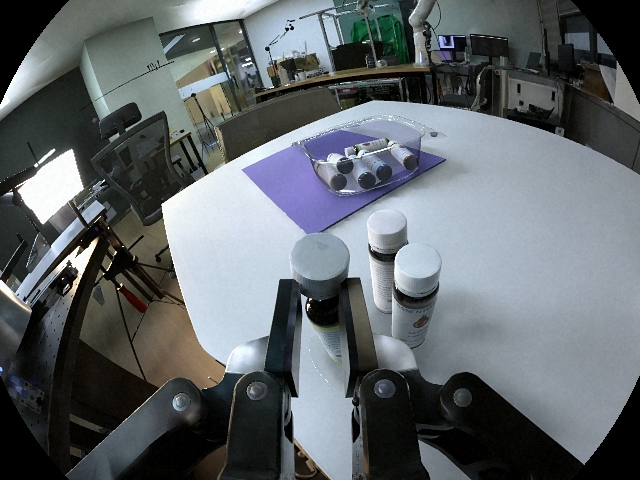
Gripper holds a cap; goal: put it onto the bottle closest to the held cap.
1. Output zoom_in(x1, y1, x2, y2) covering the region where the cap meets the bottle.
zoom_in(250, 230, 370, 350)
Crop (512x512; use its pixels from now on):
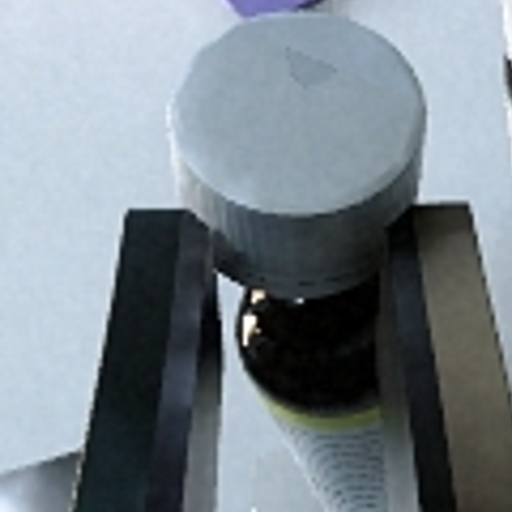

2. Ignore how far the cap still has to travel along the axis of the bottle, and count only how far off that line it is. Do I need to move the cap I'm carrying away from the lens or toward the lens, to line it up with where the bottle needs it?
I need to move it away from the lens.

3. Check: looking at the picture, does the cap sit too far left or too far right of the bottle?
Too far right

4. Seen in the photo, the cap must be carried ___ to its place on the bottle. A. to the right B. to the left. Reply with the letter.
B

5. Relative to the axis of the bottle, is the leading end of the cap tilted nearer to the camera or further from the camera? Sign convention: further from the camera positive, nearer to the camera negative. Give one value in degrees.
12

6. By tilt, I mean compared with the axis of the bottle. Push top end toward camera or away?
away

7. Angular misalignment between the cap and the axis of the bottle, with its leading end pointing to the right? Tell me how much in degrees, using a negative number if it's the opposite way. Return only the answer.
-10

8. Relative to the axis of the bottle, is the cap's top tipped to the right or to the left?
Right
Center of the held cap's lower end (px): (297, 194)
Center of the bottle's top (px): (317, 270)
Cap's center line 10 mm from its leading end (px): (297, 130)
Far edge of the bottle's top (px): (296, 216)
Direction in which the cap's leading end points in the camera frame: [0.00, 0.65, 0.76]
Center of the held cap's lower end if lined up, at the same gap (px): (278, 170)
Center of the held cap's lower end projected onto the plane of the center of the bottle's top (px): (335, 293)
